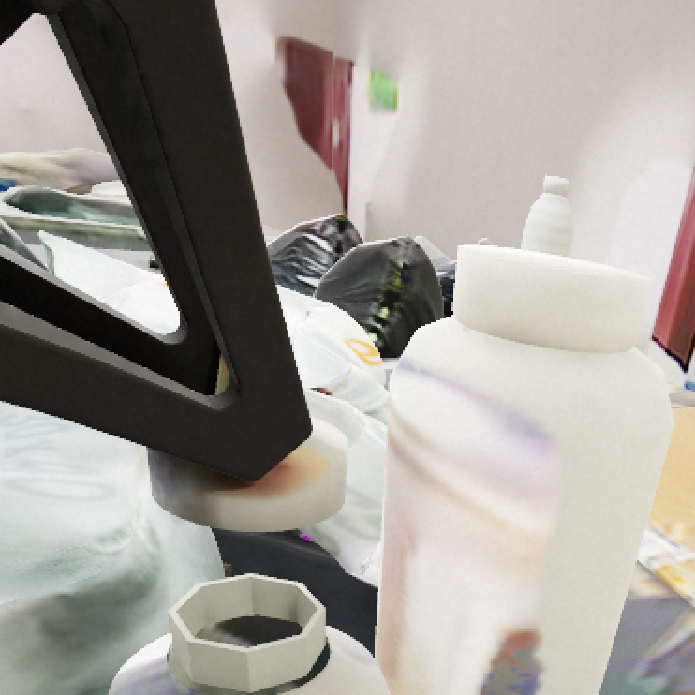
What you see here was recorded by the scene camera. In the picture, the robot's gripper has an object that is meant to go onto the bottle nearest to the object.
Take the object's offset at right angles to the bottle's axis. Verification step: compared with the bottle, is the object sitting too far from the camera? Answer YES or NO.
YES
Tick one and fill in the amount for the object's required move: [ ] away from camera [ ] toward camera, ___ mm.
Toward camera, 7 mm
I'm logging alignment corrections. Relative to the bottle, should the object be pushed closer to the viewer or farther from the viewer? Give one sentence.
It should be pushed closer to the viewer.
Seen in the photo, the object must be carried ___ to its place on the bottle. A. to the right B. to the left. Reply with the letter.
B
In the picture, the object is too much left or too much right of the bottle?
Too much right
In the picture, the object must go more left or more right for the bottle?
More left
